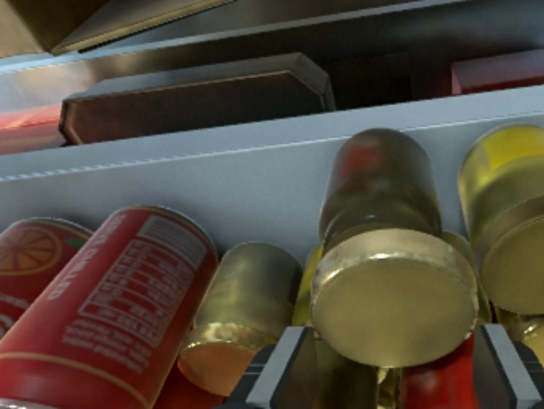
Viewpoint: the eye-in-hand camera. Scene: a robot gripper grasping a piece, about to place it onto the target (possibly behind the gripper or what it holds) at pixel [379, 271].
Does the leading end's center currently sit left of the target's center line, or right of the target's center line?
right

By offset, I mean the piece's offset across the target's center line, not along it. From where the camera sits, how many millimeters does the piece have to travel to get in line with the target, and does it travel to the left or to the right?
5 mm, to the left

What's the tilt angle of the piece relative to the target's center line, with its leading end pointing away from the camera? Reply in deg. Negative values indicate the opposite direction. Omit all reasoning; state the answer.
0

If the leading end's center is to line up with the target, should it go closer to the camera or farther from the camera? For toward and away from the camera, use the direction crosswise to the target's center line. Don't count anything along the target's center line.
farther

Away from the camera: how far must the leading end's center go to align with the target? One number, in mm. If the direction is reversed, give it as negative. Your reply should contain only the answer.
+10
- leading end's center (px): (393, 295)
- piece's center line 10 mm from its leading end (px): (393, 319)
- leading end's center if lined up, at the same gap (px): (377, 316)
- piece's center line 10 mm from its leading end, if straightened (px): (393, 319)
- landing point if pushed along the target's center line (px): (393, 251)
